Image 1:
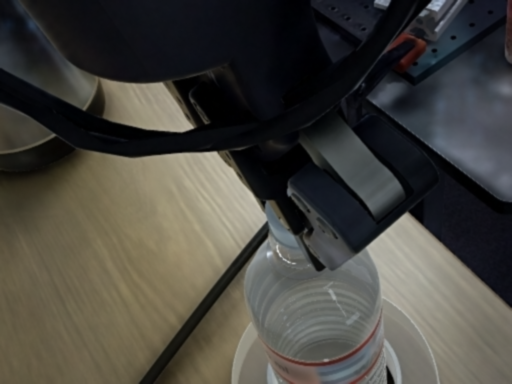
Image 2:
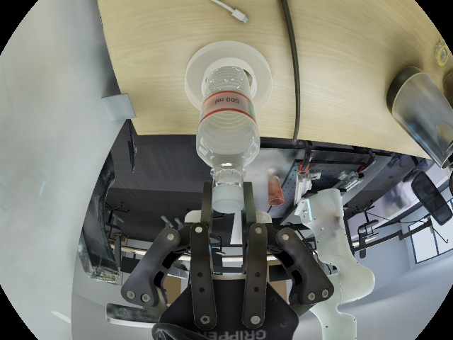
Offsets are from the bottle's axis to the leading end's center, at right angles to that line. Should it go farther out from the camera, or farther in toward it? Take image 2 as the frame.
Farther in toward the camera, 3.5 mm.

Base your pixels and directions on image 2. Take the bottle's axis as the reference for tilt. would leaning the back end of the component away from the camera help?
yes

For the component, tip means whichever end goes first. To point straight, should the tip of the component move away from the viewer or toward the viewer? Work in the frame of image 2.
toward
